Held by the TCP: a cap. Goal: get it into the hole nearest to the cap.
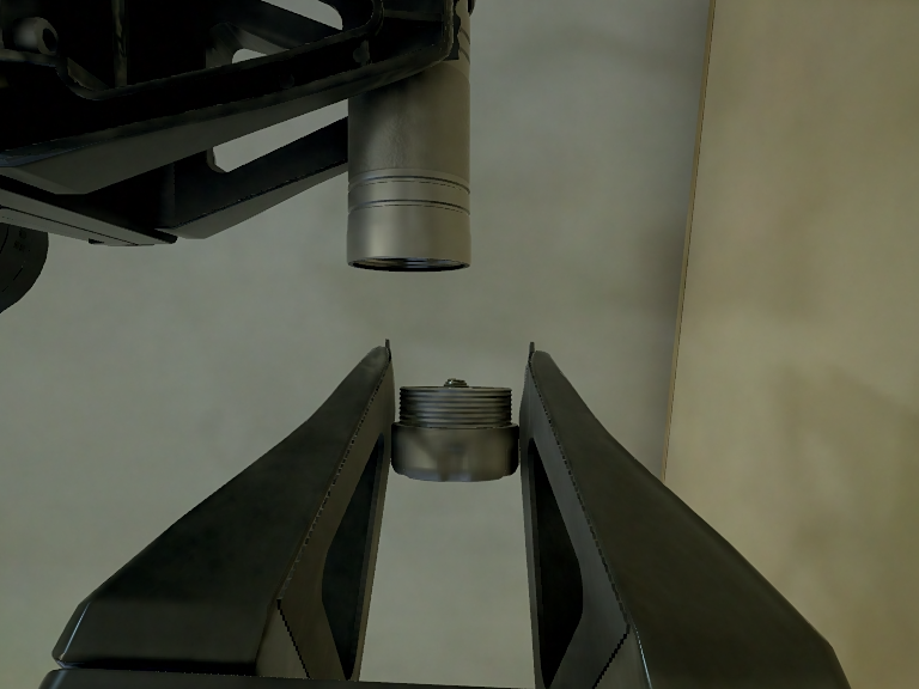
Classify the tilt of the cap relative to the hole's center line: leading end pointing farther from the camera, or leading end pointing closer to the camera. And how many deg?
farther, 5°
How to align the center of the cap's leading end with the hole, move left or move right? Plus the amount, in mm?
left, 9.8 mm
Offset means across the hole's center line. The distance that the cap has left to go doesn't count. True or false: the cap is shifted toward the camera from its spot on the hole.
True
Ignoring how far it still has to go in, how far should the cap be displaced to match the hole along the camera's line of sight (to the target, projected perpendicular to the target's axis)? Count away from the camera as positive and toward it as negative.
+3.6 mm
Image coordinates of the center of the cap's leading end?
(456, 378)
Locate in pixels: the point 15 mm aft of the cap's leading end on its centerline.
(455, 450)
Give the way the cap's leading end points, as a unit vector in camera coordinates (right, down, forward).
[0.01, -1.00, 0.06]
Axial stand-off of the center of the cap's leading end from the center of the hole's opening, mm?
23.9 mm
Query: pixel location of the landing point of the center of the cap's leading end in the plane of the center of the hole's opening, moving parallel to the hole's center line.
(456, 264)
